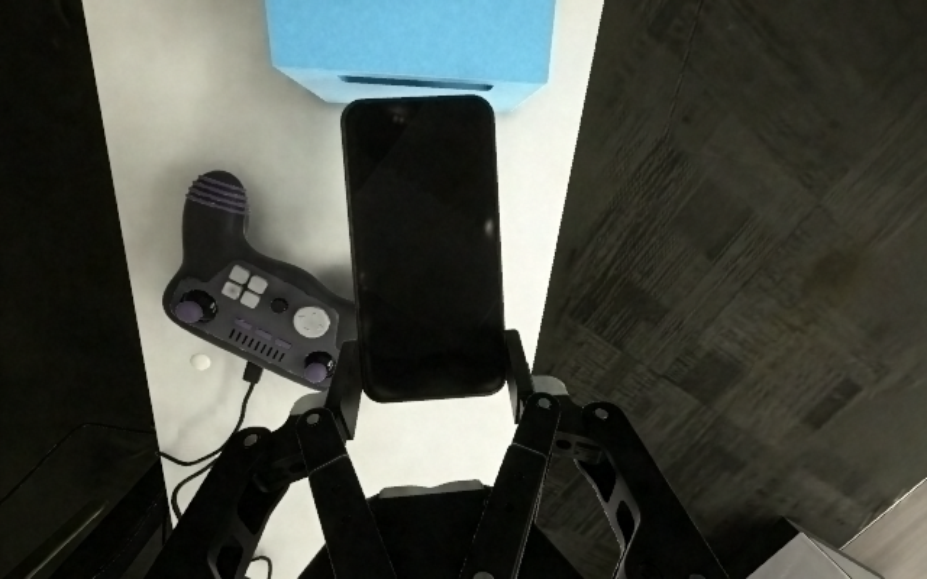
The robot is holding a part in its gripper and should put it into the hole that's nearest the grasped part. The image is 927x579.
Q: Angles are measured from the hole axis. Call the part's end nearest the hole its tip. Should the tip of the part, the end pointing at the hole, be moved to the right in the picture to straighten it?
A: Yes
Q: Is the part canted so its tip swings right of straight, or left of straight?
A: Left
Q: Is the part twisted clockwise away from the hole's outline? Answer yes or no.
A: No
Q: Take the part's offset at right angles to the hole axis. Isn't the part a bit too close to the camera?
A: Yes
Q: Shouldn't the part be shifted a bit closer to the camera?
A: No
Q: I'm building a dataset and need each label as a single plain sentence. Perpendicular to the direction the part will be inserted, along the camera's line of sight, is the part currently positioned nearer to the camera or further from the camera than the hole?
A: It is positioned nearer to the camera.
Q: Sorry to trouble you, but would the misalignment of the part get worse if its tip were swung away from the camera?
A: Yes
